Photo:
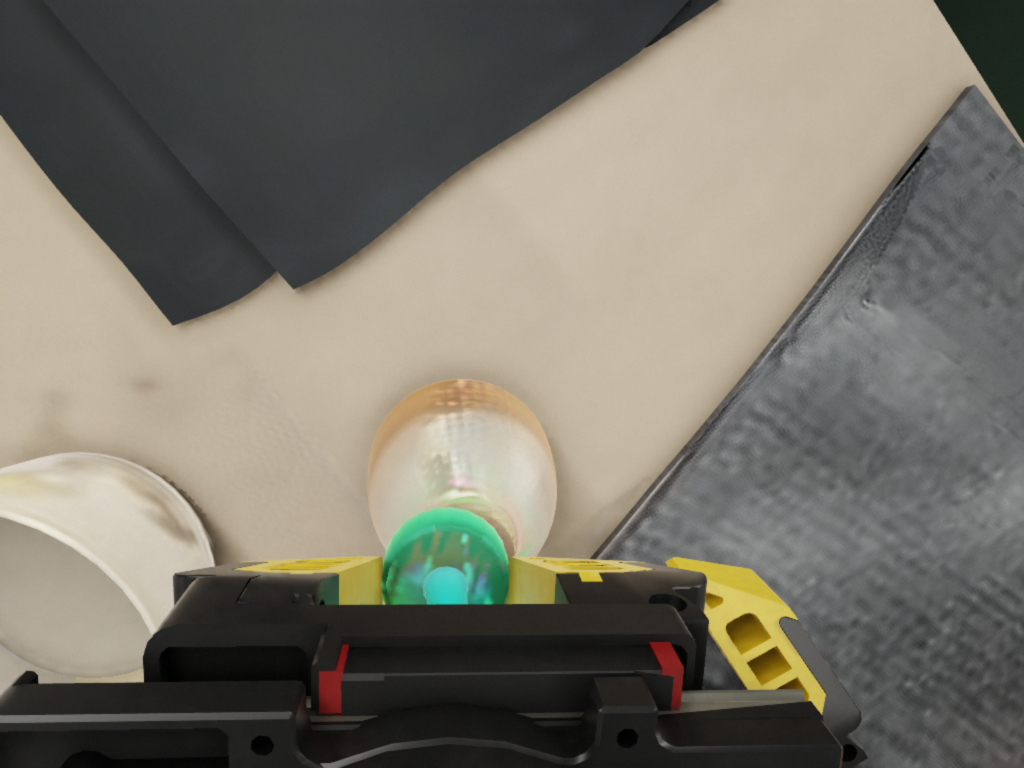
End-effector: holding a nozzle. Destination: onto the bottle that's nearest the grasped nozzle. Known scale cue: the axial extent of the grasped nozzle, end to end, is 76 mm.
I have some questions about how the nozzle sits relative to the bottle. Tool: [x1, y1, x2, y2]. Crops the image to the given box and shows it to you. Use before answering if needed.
[350, 430, 570, 650]
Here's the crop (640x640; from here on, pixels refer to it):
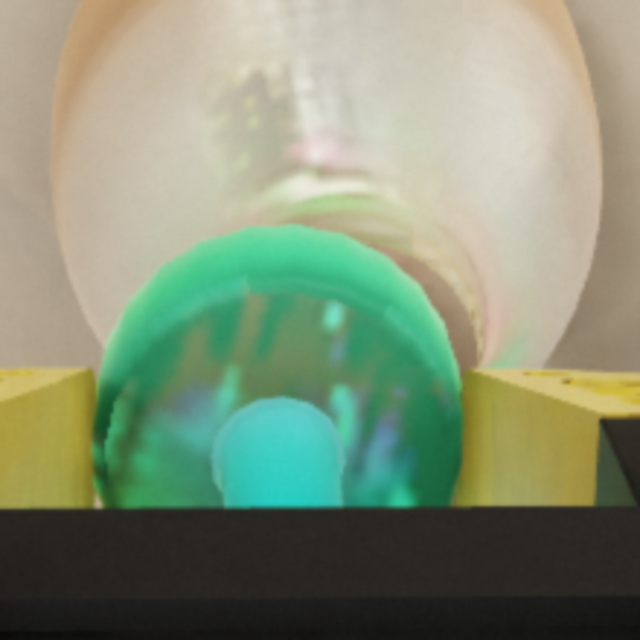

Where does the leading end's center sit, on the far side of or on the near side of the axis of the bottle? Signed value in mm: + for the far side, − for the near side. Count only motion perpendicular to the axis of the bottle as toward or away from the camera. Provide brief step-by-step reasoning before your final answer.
Leading end at (278, 392), bottle at (350, 365)
Gap along the axis ≈ 10.7 mm
Pushed straight on, it lands at (275, 344)
Its miss has a component of 29.3 px to the near side
Scale that way ≈ 10.01 px/mm
Offset = 29.3 / 10.01 = 2.9 mm
Answer: -2.9
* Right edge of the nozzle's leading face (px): (458, 373)
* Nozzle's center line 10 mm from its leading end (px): (278, 443)
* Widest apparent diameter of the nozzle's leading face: 363 px
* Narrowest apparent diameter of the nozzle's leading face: 336 px
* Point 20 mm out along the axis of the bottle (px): (363, 462)
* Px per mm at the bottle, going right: 10.7
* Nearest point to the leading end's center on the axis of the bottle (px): (357, 414)
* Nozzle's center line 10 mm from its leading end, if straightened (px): (281, 443)
